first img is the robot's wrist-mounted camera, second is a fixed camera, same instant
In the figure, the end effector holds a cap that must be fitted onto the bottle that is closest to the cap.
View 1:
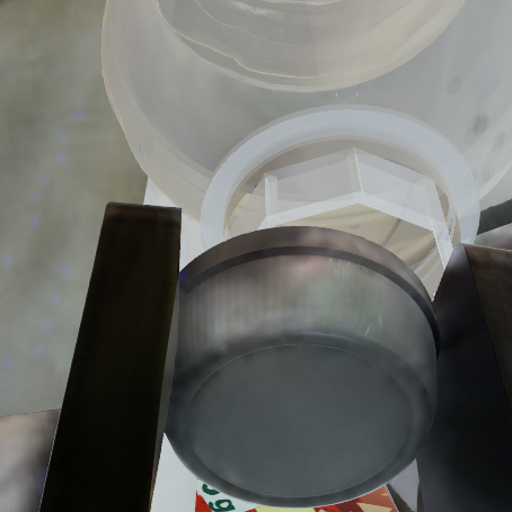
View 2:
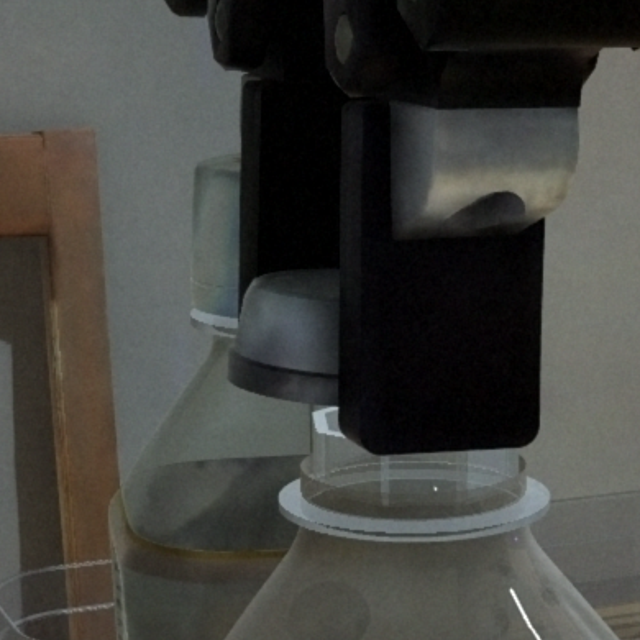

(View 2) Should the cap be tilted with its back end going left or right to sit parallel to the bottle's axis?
left
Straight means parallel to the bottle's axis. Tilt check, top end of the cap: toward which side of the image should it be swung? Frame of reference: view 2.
Left
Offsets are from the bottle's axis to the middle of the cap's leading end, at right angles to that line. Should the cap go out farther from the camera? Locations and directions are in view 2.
No
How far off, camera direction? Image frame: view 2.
2.3 mm too far from the camera.
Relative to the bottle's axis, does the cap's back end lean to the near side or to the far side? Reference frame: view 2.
far side
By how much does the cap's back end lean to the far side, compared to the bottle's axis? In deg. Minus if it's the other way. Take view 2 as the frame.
2
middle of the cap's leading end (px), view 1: (293, 341)
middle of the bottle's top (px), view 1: (344, 284)
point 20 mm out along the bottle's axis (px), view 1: (363, 448)
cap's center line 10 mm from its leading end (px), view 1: (297, 415)
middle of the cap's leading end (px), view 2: (355, 383)
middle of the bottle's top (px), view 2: (413, 418)
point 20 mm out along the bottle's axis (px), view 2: (412, 246)
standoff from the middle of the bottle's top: 3.7 mm
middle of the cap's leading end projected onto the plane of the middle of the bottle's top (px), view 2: (356, 414)
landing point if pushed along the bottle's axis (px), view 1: (292, 314)
